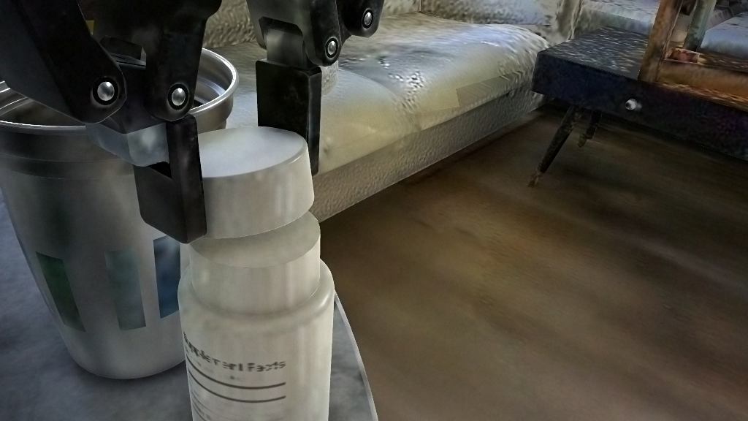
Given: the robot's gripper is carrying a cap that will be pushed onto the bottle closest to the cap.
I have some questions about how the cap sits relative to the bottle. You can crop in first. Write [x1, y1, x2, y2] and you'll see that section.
[90, 30, 380, 320]
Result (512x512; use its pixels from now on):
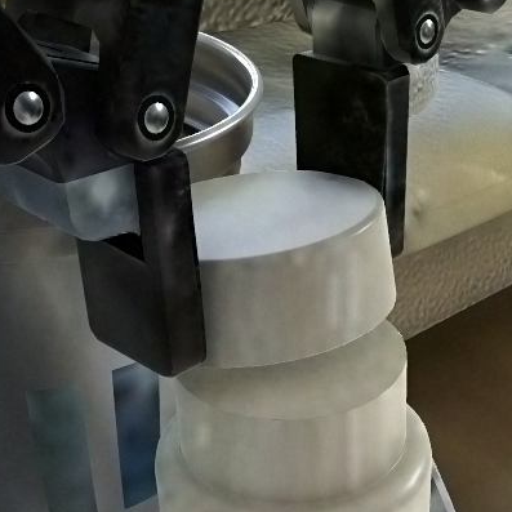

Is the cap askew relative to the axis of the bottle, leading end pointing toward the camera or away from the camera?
toward

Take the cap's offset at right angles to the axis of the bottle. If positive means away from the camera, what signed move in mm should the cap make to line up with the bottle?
-4.3 mm

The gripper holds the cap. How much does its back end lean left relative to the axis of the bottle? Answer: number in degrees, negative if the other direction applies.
7

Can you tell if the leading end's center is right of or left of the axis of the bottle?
left

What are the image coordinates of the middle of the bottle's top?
(290, 350)

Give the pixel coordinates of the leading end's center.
(267, 308)

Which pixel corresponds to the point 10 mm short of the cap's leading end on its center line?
(258, 257)

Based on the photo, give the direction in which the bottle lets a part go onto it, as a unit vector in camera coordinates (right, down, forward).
[-0.07, 0.85, 0.52]

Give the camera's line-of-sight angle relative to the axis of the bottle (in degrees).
57

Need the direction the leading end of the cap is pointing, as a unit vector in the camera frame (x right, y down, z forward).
[0.07, 0.90, 0.43]

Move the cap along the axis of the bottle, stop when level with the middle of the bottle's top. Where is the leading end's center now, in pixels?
(268, 338)
